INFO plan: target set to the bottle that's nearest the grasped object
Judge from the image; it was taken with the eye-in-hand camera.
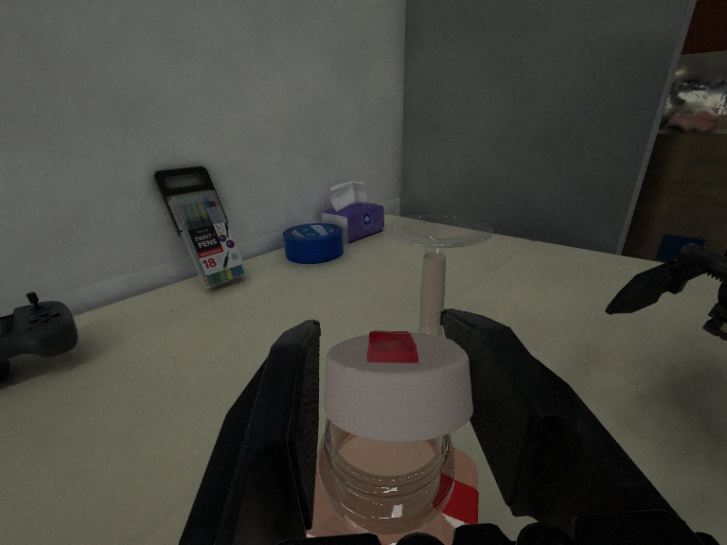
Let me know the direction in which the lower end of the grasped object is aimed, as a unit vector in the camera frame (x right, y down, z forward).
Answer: [0.04, 1.00, 0.07]
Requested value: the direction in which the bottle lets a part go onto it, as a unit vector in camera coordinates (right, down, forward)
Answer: [0.03, 0.91, 0.40]
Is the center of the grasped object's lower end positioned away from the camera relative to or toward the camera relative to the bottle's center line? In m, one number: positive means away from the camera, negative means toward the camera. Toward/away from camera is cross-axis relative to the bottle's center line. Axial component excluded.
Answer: -0.001
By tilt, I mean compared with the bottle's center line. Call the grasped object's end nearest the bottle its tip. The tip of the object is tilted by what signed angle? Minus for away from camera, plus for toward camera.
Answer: +20°
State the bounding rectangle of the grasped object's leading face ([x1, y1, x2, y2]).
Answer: [324, 373, 473, 443]
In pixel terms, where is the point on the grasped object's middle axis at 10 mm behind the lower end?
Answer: [396, 365]
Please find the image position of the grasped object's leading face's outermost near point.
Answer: [398, 443]
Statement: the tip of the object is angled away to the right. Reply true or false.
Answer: true
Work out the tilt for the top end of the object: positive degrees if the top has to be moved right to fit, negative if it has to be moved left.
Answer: +2°
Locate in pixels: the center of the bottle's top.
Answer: [385, 421]
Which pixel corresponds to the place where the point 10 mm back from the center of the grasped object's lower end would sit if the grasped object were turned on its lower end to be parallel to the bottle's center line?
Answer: [397, 371]
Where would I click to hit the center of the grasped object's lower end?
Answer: [397, 400]
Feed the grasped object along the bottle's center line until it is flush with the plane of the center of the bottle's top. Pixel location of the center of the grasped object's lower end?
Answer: [397, 423]
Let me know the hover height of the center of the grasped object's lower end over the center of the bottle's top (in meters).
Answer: 0.008
